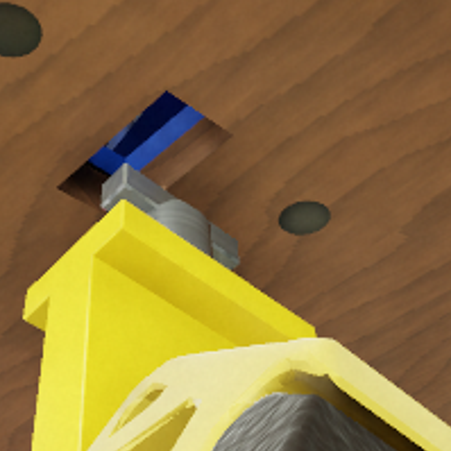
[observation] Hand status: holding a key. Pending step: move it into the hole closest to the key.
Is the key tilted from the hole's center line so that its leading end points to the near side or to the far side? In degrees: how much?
11 deg to the far side
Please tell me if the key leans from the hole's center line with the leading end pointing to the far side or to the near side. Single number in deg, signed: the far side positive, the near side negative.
11
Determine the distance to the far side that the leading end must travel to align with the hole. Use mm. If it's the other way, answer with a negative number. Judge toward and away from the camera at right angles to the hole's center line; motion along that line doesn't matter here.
-4.0
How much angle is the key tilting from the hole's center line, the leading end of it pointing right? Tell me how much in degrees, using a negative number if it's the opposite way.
1
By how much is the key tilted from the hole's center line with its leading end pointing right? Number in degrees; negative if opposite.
1
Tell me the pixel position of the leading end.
(171, 213)
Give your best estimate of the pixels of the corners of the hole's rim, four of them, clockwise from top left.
(57, 187), (167, 91), (231, 134), (121, 222)
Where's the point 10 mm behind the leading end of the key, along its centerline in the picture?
(173, 275)
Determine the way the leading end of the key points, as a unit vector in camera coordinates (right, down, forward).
[-0.04, -0.66, 0.75]
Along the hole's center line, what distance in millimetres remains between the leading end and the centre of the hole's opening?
3.8 mm
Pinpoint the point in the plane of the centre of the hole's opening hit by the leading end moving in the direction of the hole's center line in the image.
(170, 187)
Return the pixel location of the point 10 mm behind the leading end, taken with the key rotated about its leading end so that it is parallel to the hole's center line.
(174, 288)
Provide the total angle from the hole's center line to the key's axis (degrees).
11
